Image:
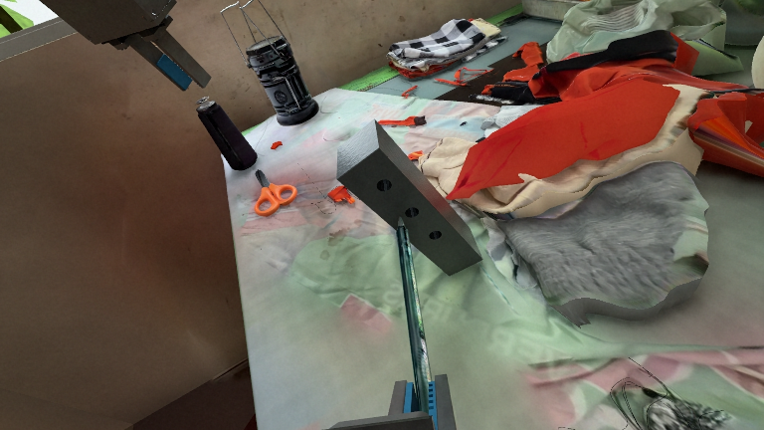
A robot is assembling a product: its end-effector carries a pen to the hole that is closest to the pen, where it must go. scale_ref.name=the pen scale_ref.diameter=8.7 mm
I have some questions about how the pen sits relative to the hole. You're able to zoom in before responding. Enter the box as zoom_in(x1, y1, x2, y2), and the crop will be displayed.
zoom_in(360, 170, 460, 270)
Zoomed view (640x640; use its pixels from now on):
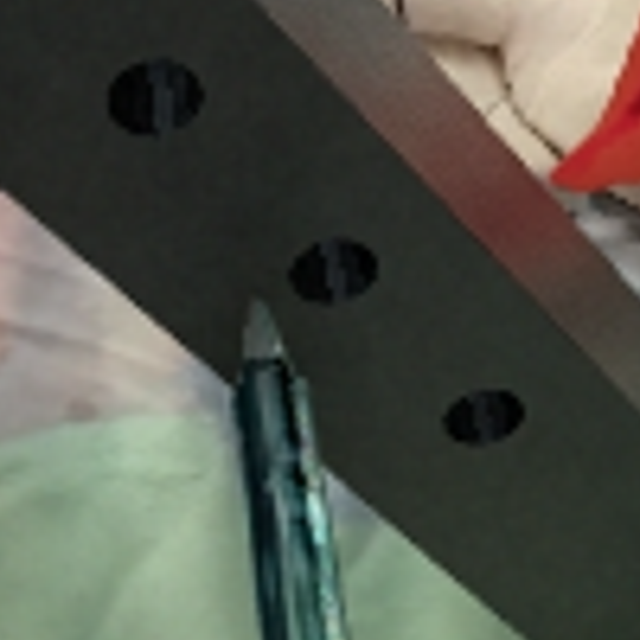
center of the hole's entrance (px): [333, 272]
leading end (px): [255, 291]
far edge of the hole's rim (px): [339, 303]
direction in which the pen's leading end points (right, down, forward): [-0.07, -0.76, 0.64]
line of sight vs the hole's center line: 44°
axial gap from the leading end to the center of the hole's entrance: 0 mm
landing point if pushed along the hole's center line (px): [255, 291]
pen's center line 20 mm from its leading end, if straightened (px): [280, 419]

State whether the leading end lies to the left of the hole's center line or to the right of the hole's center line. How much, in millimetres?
9 mm left

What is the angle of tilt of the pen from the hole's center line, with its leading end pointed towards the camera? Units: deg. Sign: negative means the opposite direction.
+6
